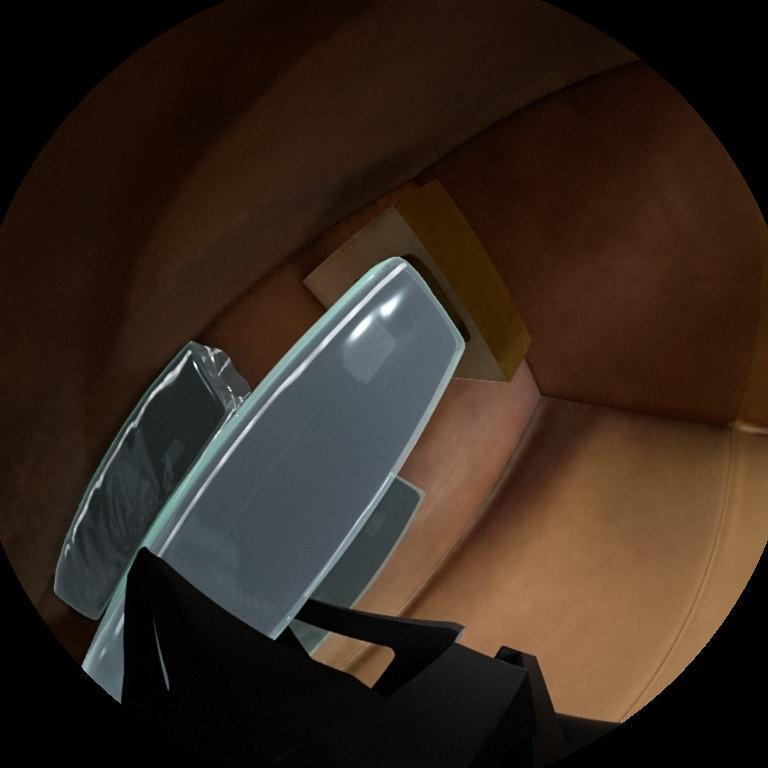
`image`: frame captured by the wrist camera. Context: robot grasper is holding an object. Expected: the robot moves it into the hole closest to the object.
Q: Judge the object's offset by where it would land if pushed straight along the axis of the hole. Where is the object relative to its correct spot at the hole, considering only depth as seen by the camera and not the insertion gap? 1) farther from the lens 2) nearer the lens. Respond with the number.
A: 2

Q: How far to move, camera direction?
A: 11 mm away from the camera.

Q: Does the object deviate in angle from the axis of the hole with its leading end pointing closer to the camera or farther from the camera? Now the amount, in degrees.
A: Farther, 3.1°

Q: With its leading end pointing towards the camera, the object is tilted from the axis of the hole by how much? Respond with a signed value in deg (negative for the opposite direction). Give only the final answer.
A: -3.1

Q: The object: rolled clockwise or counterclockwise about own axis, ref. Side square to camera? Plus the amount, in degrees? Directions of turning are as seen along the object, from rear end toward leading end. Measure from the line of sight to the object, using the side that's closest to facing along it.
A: Clockwise, 24.4°

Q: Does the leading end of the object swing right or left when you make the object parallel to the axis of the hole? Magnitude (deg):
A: Right, 2.8°

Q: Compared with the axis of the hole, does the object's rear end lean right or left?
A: Right

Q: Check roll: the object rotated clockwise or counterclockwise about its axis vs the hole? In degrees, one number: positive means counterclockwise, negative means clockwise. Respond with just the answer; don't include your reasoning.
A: -0.2
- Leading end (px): x=423, y=308
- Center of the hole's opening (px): x=431, y=302
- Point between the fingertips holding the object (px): x=206, y=583
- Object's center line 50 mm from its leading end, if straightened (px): x=344, y=397
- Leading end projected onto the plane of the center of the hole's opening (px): x=439, y=290
